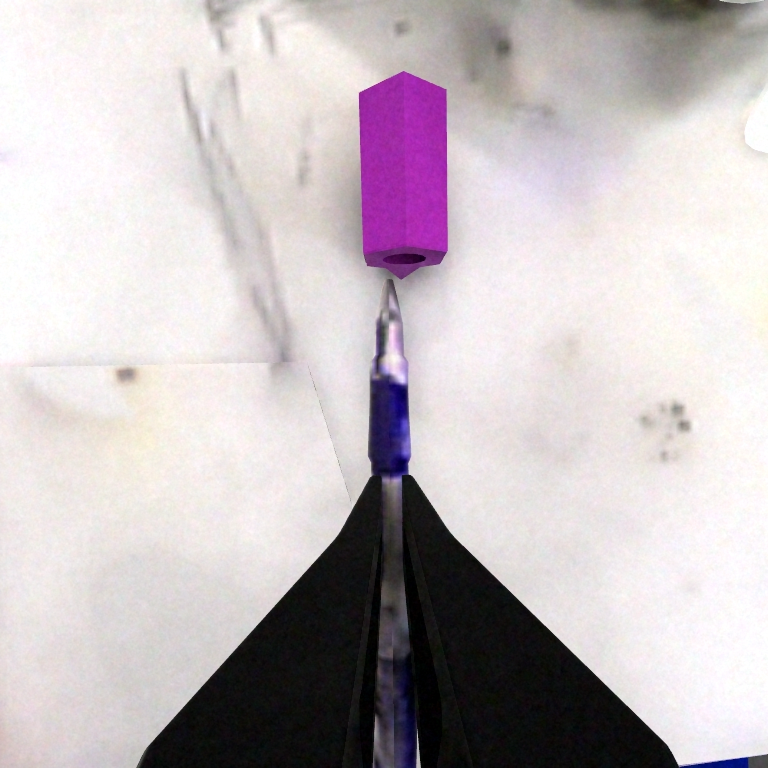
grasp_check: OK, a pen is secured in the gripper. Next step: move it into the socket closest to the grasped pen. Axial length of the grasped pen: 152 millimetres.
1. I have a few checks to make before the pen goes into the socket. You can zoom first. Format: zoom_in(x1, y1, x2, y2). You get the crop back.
zoom_in(320, 200, 530, 410)
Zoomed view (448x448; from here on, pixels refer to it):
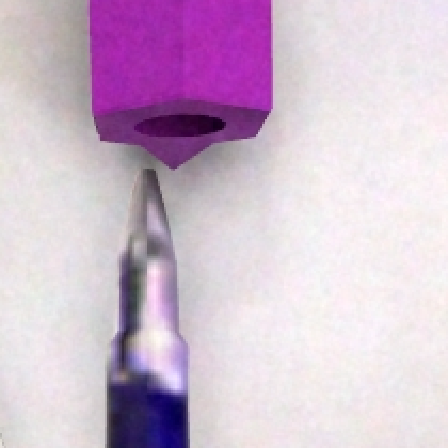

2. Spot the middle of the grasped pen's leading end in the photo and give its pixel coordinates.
[146, 171]

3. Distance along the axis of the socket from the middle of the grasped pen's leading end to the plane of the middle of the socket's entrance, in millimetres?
5.8 mm

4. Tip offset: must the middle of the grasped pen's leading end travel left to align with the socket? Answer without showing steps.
no

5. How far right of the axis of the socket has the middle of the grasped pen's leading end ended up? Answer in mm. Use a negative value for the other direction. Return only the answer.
-5.1

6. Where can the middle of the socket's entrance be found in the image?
[179, 127]

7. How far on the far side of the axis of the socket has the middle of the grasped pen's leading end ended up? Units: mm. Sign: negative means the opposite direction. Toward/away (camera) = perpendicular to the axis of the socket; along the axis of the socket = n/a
1.7

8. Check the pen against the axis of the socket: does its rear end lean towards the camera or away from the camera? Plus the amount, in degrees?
towards, 10°

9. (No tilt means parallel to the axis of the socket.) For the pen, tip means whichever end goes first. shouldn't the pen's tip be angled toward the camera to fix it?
yes

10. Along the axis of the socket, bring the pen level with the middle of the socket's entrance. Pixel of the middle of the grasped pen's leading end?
[145, 131]

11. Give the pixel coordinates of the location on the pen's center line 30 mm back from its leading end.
[148, 372]

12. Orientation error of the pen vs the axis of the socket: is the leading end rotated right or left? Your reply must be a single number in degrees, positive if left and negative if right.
0
